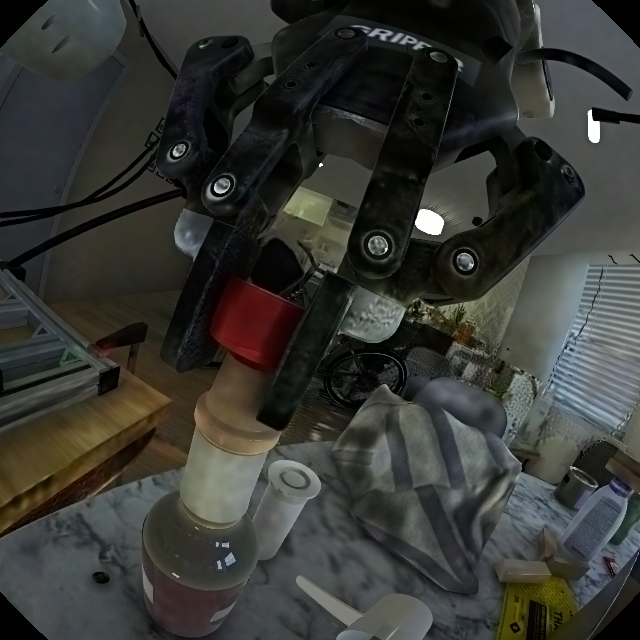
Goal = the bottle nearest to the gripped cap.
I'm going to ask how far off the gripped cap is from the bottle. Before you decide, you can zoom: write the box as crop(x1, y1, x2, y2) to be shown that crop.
crop(150, 220, 310, 380)
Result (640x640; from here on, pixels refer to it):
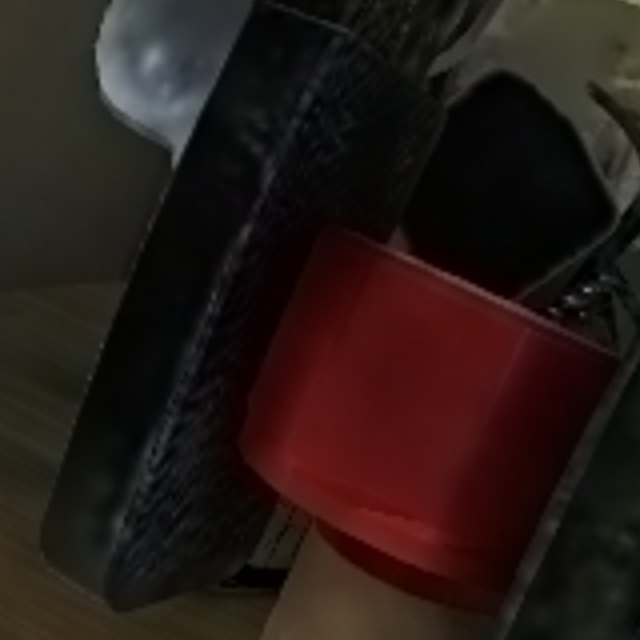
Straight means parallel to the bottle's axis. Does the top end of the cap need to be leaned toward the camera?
Yes
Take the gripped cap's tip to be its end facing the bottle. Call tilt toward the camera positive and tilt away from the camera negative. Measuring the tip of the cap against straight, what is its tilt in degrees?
+5°
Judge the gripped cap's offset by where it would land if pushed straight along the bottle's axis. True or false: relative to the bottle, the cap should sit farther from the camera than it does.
True
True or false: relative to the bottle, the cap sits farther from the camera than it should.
False
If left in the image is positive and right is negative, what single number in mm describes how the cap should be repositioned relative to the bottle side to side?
-3 mm
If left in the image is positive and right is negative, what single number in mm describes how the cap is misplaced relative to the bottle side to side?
+3 mm
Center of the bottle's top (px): (439, 554)
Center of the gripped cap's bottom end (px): (404, 513)
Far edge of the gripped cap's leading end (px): (418, 481)
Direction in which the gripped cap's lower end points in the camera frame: [-0.42, 0.91, 0.03]
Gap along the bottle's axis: 3 mm
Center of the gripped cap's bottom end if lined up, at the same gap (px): (452, 518)
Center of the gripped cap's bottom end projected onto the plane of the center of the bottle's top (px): (392, 549)
